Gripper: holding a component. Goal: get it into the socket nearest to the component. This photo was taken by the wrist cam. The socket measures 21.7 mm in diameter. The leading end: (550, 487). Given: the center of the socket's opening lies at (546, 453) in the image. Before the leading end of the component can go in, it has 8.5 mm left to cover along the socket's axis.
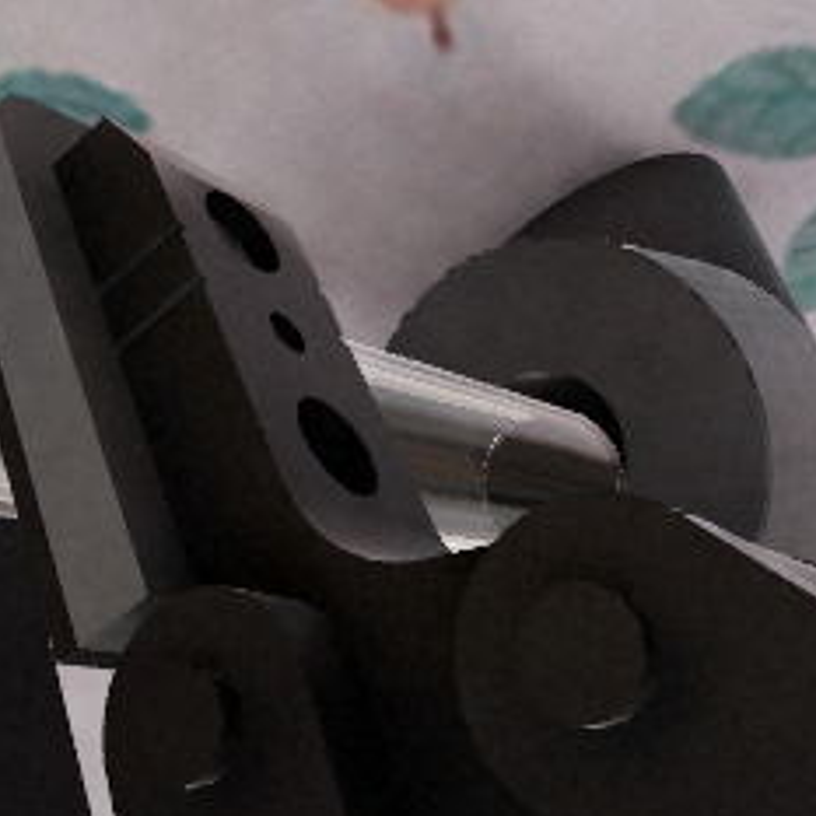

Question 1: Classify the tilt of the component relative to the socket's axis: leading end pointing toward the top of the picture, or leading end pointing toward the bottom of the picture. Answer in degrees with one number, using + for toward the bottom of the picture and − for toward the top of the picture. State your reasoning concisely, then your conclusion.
Leading end at (550, 487)
30 mm back along its center line: (430, 463)
If it were straight, that would be at (425, 503)
The difference has a component of 39.2 px toward the top of the picture
At about 9.59 px/mm, that's 39.2 / 9.59 = 4.1 mm
Its rear end leans asin(4.1 / 30) = 8° that way, so its leading end points toward the bottom of the picture
Answer: 8
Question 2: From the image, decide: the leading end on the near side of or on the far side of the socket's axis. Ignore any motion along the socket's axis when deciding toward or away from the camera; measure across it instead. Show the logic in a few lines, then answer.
Leading end at (550, 487), socket at (546, 453)
Gap along the axis ≈ 8.5 mm
Pushed straight in, it lands at (579, 484)
Its miss has a component of 28.2 px to the near side
Scale that way ≈ 7.09 px/mm
Offset = 28.2 / 7.09 = 4.0 mm
Answer: Near side
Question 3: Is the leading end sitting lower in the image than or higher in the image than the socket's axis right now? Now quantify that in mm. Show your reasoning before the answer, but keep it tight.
Leading end at (550, 487), socket at (546, 453)
Gap along the axis ≈ 8.5 mm
Pushed straight in, it lands at (579, 484)
Its miss has a component of 33.6 px toward the bottom of the picture
Scale that way ≈ 7.87 px/mm
Offset = 33.6 / 7.87 = 4.3 mm
Answer: Lower, 4.3 mm
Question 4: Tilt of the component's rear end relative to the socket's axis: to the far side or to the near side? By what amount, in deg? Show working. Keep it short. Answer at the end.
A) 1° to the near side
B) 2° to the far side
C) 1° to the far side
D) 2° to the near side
Leading end at (550, 487)
30 mm back along its center line: (430, 463)
If it were straight, that would be at (425, 503)
The difference has a component of 8.9 px to the near side
At about 8.1 px/mm, that's 8.9 / 8.1 = 1.1 mm
Its rear end leans asin(1.1 / 30) = 2° that way, so its leading end points to the far side
Answer: D
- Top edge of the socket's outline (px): (535, 371)
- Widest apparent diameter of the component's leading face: 161 px
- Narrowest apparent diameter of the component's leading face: 147 px
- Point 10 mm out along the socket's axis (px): (511, 456)
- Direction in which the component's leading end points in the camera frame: [0.58, 0.24, 0.78]
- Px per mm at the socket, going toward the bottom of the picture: 7.8
